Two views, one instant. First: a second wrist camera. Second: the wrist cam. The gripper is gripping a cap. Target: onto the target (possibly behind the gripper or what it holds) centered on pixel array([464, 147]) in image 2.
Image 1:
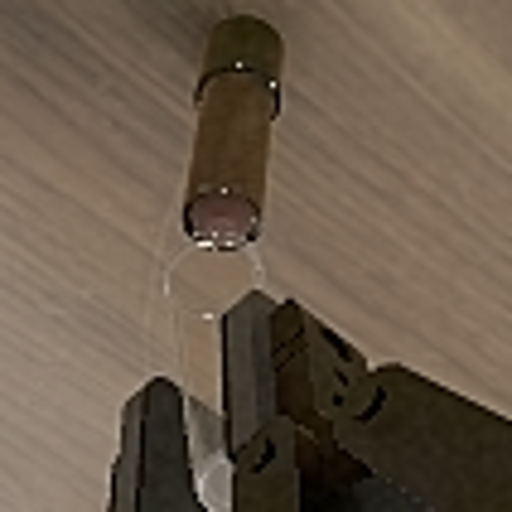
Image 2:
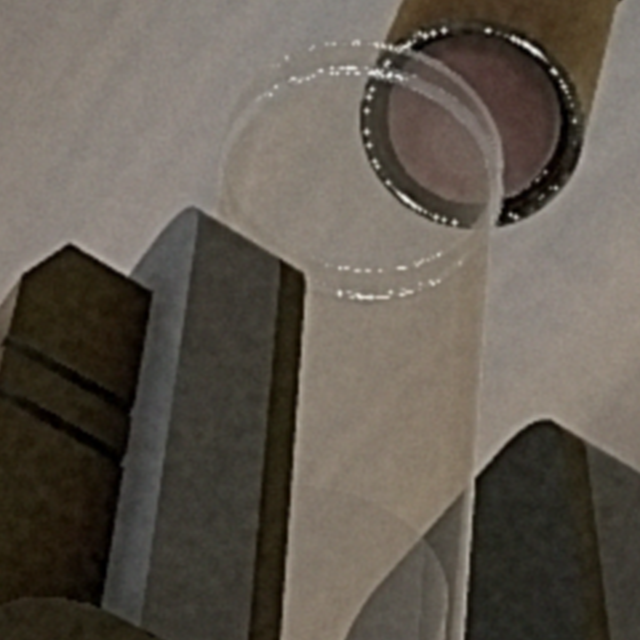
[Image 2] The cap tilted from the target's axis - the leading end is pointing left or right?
Left

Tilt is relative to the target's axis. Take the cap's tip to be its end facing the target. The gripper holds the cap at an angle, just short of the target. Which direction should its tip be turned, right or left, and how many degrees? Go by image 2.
Right, 8.4 degrees

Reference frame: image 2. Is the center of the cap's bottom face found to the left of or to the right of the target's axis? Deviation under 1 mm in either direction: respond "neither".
Left

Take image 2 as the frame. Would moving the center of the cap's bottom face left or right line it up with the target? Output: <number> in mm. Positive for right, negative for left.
6
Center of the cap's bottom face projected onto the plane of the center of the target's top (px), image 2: (372, 135)
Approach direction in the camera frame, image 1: [0.08, -0.66, 0.74]
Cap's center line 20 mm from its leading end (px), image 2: (335, 359)

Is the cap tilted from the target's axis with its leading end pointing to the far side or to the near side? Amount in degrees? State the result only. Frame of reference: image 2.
9.0° to the near side
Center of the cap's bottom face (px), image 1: (212, 270)
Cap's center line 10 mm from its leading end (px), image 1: (219, 305)
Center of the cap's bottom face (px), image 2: (362, 159)
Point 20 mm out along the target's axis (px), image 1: (210, 307)
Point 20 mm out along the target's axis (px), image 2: (417, 286)
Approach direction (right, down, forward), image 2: [0.17, -0.54, 0.83]
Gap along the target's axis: 4 mm
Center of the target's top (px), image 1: (220, 232)
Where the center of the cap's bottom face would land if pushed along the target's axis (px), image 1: (214, 256)

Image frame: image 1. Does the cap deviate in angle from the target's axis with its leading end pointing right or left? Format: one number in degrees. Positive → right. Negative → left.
-11.2

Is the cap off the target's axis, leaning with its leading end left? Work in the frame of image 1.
Yes
